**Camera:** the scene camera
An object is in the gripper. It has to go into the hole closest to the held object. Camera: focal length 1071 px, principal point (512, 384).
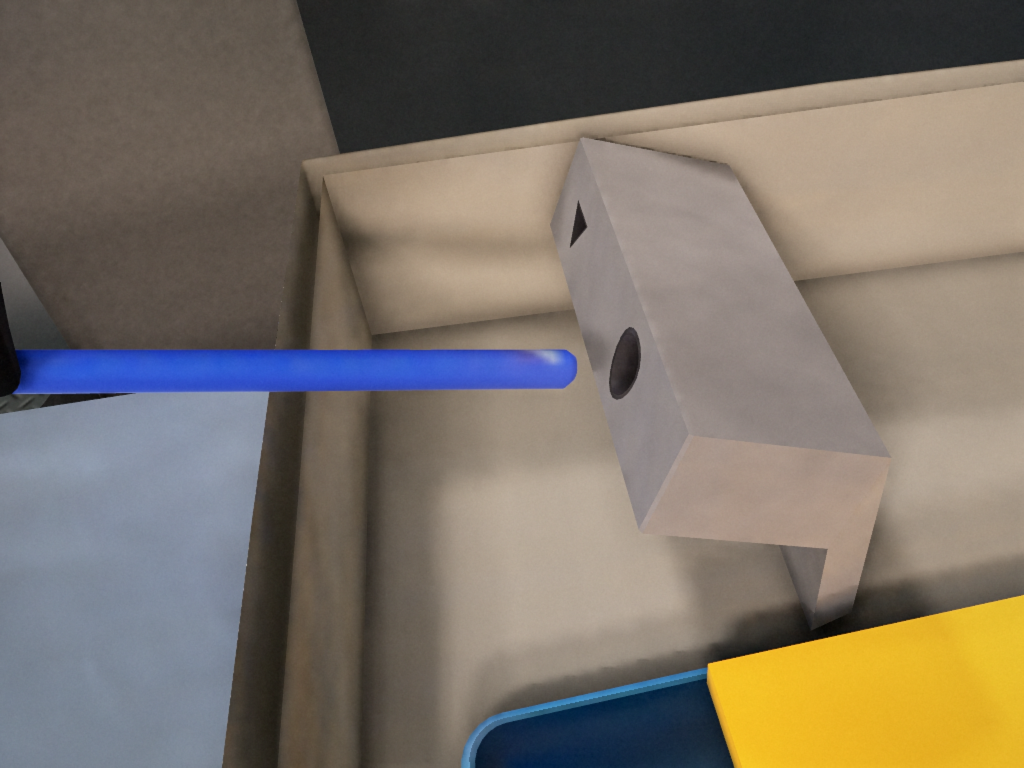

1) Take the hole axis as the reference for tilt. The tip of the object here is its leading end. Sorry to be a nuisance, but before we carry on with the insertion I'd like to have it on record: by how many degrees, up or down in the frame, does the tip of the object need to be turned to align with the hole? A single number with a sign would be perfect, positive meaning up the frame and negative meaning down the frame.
-7.2°

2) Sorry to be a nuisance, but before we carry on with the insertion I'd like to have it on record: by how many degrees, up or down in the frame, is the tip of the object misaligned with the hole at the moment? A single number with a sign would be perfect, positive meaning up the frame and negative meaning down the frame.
+7.2°

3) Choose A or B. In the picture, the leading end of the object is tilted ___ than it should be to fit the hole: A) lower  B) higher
B

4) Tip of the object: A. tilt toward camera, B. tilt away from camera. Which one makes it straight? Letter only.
B

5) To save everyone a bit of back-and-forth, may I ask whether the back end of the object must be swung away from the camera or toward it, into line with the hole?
Toward

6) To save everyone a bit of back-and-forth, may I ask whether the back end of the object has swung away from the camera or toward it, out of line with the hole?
Away

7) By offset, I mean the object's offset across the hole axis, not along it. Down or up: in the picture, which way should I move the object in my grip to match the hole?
up

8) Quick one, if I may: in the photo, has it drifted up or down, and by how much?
Down, 1.6 mm

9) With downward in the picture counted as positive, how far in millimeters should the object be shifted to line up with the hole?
-1.6 mm

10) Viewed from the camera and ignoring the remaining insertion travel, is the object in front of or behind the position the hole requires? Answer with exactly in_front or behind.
in_front

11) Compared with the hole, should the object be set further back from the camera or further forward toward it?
Further back

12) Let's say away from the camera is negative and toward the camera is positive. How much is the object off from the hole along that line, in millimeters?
+3.8 mm
